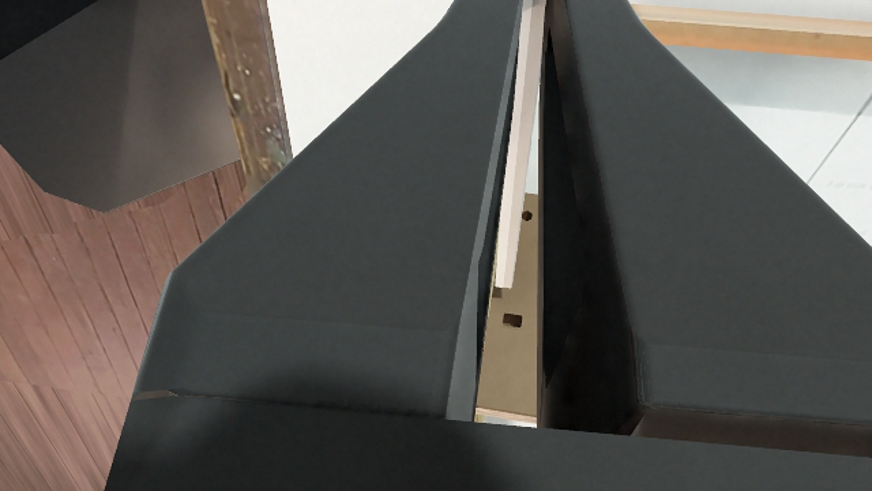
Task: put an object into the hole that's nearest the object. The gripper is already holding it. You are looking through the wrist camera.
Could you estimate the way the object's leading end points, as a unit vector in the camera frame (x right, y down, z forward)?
[0.05, 0.41, 0.91]
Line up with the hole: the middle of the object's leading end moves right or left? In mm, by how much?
4.6 mm right
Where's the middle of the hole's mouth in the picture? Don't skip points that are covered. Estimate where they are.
[512, 320]
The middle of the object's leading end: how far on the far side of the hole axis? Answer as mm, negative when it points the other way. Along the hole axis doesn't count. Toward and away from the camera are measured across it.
7.4
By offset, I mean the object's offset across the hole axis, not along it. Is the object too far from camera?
Yes
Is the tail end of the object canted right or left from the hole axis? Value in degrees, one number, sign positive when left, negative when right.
1
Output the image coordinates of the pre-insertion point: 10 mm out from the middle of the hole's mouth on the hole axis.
[514, 312]
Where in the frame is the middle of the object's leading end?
[504, 283]
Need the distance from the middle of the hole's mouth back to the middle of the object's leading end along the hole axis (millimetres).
14.4
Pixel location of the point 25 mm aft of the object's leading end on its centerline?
[507, 251]
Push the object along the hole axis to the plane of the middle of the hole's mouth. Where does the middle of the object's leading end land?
[502, 296]
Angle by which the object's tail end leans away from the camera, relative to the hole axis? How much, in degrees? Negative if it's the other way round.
3
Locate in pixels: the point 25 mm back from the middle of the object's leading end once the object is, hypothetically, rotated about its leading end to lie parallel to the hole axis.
[507, 255]
